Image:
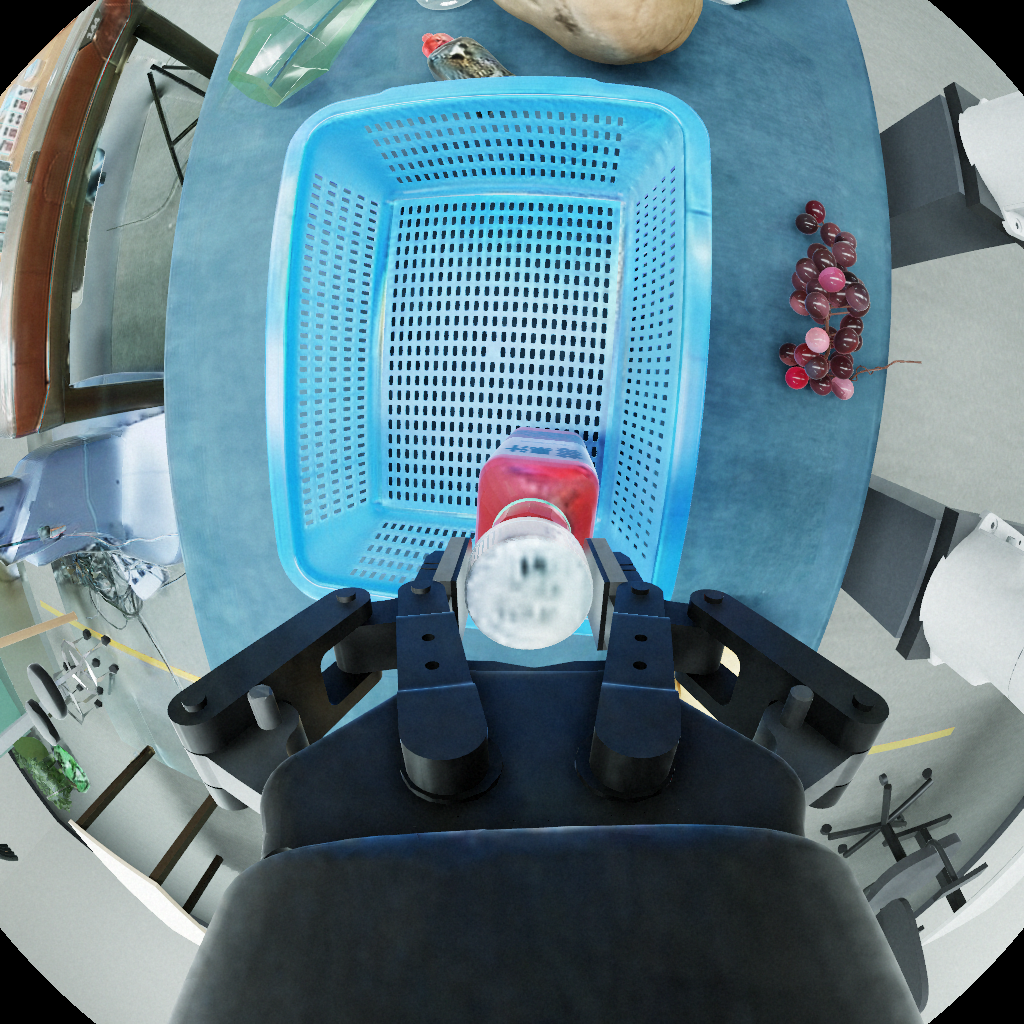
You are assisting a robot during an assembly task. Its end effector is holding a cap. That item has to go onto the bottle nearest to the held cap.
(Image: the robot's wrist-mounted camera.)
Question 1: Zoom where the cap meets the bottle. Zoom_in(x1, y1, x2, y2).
zoom_in(450, 430, 650, 630)
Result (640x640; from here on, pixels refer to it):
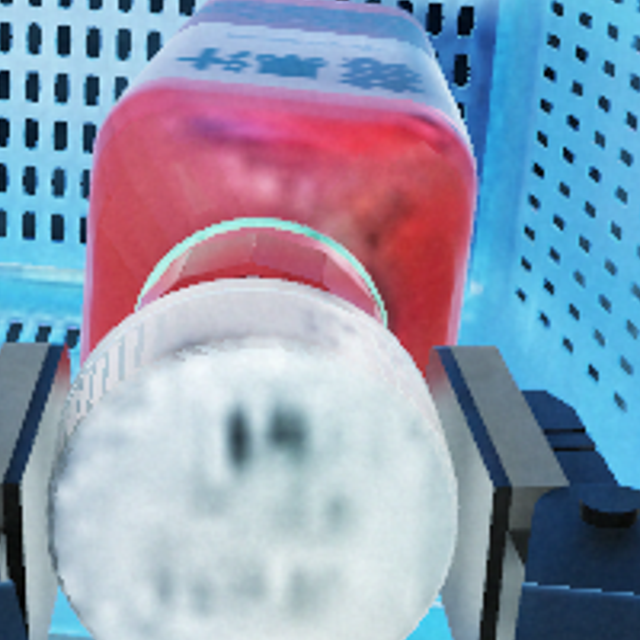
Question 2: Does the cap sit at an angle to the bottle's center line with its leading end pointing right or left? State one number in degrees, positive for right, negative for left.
-6
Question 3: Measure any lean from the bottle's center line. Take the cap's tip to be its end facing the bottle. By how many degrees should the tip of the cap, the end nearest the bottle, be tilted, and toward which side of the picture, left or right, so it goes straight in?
6° to the right
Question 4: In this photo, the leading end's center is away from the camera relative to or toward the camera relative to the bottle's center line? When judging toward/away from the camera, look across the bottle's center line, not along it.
toward
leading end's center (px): (248, 461)
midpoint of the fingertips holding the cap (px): (249, 450)
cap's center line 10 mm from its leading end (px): (251, 504)
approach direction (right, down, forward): [0.11, -0.29, 0.95]
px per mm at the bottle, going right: 8.1
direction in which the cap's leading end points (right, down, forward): [0.01, -0.29, 0.96]
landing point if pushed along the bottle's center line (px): (266, 363)
